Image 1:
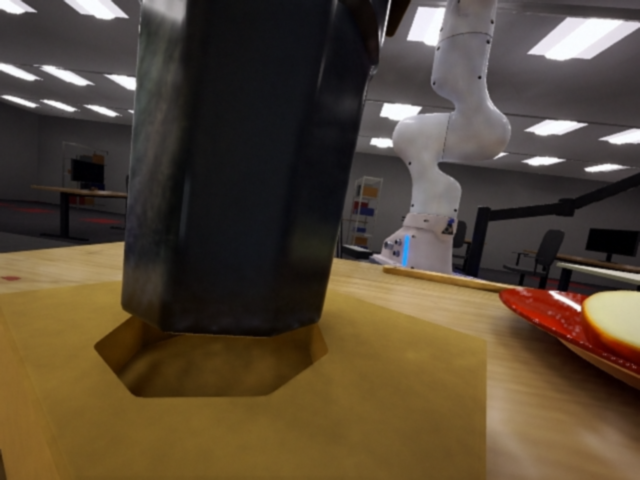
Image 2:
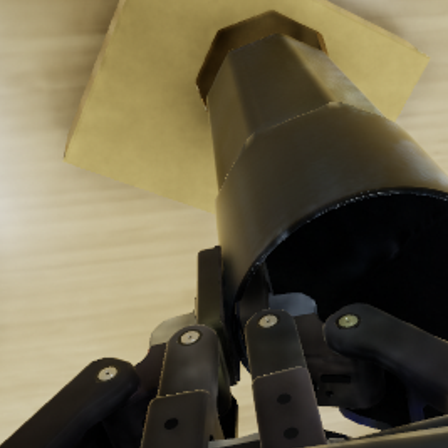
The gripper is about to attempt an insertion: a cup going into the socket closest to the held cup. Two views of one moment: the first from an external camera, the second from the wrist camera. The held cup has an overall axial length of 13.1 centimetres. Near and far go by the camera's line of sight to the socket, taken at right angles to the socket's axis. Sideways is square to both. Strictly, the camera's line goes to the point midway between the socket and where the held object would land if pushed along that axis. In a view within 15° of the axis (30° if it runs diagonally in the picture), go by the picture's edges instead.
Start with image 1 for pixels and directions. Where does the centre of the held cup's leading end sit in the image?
(232, 308)
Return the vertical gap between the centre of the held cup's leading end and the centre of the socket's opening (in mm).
4.3 mm
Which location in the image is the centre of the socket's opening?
(229, 328)
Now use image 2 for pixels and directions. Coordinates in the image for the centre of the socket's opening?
(267, 83)
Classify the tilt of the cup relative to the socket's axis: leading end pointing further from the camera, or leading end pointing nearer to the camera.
Nearer
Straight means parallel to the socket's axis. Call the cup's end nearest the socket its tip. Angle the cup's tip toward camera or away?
away
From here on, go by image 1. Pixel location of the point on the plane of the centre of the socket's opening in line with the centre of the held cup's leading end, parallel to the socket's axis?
(231, 322)
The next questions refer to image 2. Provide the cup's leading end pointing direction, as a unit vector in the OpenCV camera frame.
[-0.24, -0.58, 0.78]
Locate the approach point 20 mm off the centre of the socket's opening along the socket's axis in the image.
(276, 98)
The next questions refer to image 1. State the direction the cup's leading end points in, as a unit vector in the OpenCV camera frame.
[-0.13, 0.99, -0.05]
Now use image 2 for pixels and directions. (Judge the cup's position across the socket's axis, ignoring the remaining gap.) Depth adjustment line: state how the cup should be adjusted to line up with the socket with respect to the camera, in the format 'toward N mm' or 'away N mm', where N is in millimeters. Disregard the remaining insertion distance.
toward 3.9 mm
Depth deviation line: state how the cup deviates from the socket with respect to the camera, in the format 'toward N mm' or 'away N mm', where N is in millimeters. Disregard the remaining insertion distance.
away 3.9 mm
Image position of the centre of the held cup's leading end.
(272, 95)
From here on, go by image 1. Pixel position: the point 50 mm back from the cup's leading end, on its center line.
(255, 149)
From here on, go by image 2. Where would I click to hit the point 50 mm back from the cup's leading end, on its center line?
(301, 156)
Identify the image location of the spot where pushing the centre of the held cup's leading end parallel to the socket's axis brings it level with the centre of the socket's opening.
(270, 92)
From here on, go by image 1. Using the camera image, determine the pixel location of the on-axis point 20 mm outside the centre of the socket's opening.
(236, 260)
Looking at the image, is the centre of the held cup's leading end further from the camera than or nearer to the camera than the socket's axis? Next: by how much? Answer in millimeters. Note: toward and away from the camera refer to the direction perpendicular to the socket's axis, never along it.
Further, 4.0 mm
